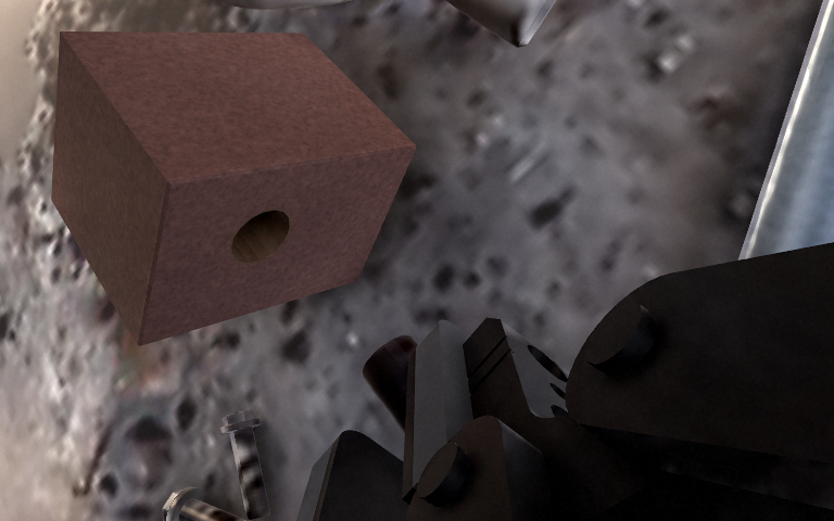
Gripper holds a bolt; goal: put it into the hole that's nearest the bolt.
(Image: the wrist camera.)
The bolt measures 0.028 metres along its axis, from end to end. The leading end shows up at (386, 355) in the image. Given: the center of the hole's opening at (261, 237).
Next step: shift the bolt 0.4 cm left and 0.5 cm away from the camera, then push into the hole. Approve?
No. That move goes the wrong way. Shift the bolt 0.4 cm left and 0.5 cm toward the camera. Then push it straight in.
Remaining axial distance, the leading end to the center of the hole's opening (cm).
2.9 cm
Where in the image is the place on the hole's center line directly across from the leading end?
(358, 363)
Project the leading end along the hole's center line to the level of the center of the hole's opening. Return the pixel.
(289, 234)
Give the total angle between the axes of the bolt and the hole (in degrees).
1.2°
